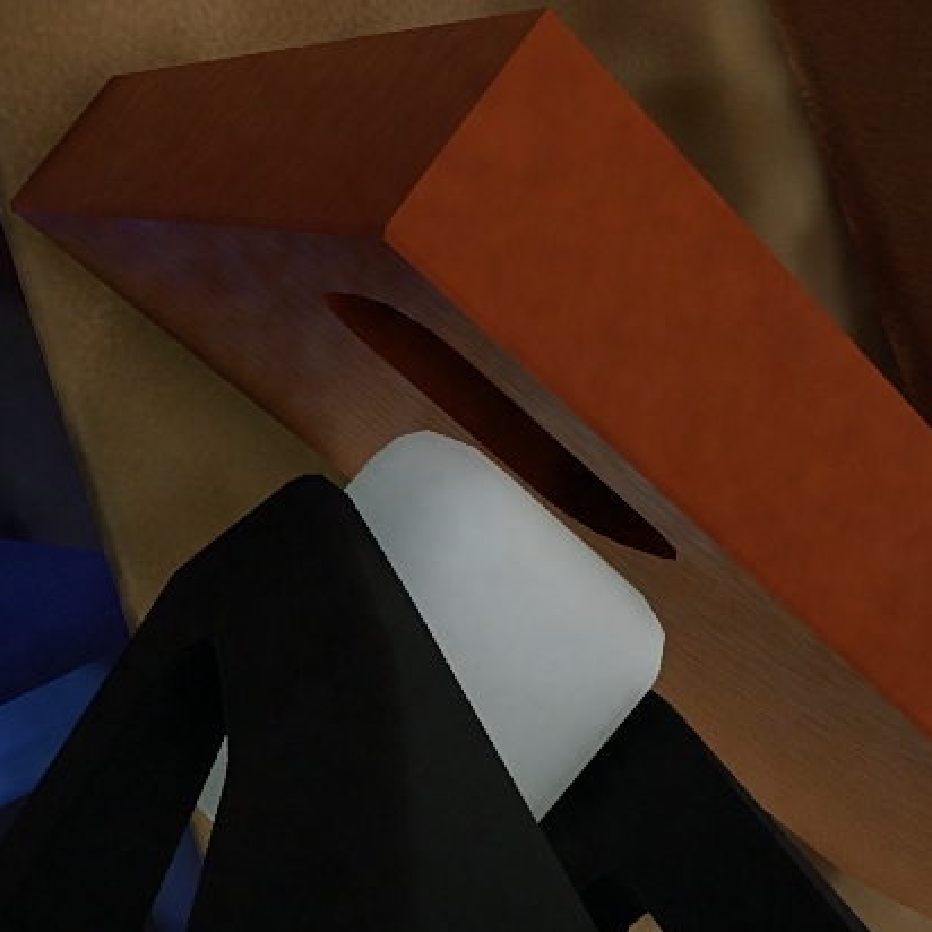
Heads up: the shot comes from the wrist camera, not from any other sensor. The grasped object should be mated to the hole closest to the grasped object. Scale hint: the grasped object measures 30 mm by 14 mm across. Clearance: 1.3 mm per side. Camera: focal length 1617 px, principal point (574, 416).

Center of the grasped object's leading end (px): (562, 524)
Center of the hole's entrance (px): (504, 431)
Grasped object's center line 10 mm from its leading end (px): (473, 630)
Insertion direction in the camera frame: [0.55, -0.80, 0.24]
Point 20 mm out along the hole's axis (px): (346, 660)
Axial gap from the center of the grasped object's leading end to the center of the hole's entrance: 3 mm
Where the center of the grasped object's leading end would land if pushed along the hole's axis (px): (587, 487)

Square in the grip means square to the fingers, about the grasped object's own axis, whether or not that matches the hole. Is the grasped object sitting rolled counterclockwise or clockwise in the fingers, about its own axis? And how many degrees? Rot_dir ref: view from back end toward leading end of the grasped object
17° clockwise

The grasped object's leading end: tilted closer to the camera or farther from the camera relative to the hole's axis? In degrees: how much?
9° closer

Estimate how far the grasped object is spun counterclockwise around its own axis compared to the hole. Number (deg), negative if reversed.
-16

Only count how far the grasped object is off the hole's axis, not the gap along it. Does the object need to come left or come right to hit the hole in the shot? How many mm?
Left, 7 mm

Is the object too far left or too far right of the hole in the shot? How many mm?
Right, 7 mm

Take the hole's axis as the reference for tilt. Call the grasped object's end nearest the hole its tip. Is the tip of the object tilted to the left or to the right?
The tip is tilted to the right.

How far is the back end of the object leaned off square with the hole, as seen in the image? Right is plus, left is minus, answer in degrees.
-6°
